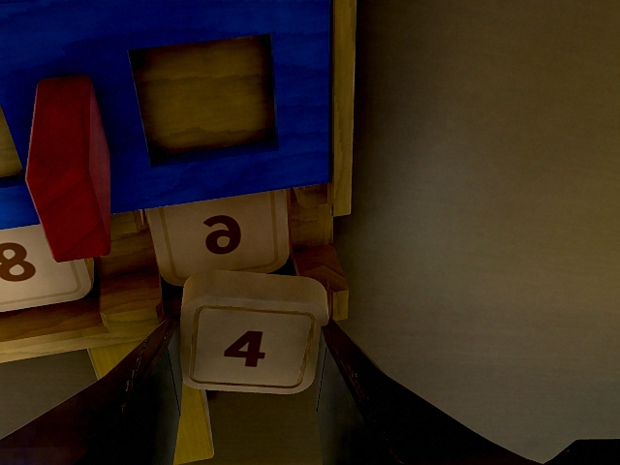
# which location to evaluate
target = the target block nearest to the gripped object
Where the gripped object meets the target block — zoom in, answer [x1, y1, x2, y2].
[100, 80, 400, 380]
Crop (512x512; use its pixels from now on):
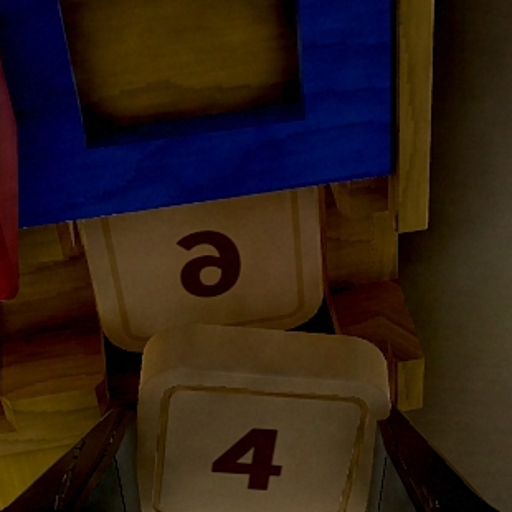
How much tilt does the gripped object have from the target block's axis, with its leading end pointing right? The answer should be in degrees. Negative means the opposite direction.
9
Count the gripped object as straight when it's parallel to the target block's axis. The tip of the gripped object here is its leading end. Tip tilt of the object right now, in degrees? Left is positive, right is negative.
-9°
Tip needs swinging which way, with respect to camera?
Toward the camera.
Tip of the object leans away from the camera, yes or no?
Yes
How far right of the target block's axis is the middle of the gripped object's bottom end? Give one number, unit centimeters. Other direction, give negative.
0.27
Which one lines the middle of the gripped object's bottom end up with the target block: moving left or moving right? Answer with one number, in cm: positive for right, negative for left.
-0.27
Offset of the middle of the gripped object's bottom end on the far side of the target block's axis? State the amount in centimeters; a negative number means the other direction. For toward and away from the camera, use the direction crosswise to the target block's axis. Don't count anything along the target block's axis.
1.16
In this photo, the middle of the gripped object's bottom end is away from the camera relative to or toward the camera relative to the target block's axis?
away
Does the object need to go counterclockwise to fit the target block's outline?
Yes
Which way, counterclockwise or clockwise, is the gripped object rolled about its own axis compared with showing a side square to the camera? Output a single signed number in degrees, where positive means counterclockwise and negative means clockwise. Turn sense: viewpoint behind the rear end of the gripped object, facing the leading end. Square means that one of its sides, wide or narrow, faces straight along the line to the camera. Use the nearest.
-6
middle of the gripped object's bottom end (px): [258, 411]
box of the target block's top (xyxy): [69, 154, 326, 362]
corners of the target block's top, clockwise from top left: [69, 190], [317, 154], [326, 326], [108, 362]
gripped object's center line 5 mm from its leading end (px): [257, 443]
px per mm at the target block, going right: 8.3
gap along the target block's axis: 1.46 cm
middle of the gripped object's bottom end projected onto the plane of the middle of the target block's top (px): [241, 325]
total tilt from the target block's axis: 9°
